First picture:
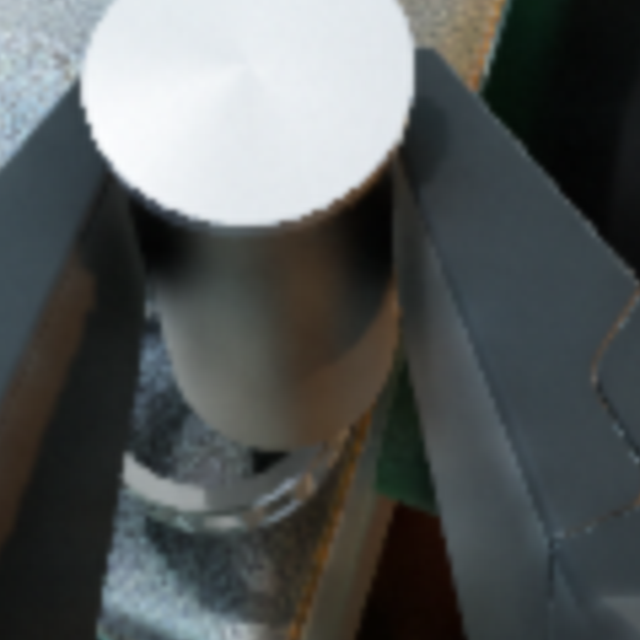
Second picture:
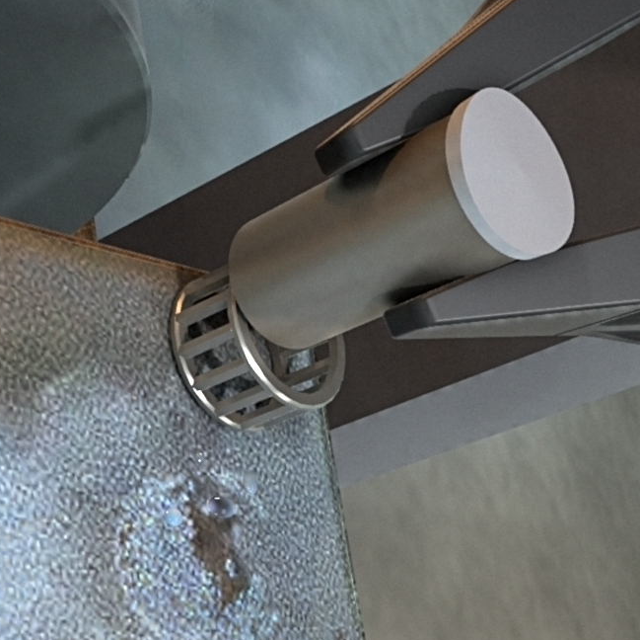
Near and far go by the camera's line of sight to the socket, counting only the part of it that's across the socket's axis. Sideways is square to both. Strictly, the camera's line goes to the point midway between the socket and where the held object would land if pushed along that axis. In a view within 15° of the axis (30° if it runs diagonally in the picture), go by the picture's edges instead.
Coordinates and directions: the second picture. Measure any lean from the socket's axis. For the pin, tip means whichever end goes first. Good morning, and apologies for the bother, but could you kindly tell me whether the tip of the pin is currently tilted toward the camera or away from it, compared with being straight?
Away
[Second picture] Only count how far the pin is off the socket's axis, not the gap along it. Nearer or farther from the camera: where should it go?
farther
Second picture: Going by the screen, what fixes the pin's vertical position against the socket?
Bring it lower
